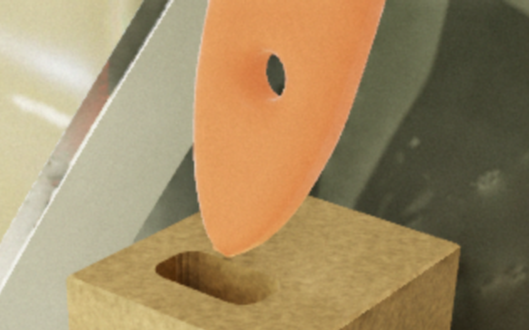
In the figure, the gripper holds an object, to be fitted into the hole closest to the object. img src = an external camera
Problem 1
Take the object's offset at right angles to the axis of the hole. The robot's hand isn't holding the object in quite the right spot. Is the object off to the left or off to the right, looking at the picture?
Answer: It's off to the right.

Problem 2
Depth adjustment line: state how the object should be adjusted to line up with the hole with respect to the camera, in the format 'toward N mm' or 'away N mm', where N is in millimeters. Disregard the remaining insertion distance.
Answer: toward 3.0 mm

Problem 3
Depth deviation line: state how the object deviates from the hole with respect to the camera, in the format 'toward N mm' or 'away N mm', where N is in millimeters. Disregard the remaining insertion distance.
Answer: away 3.0 mm

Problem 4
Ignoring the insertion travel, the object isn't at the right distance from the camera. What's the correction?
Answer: Bring it closer to the camera.

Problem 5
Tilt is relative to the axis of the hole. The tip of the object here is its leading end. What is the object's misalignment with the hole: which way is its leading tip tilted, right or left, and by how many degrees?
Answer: Left, 12 degrees

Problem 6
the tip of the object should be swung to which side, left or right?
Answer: right
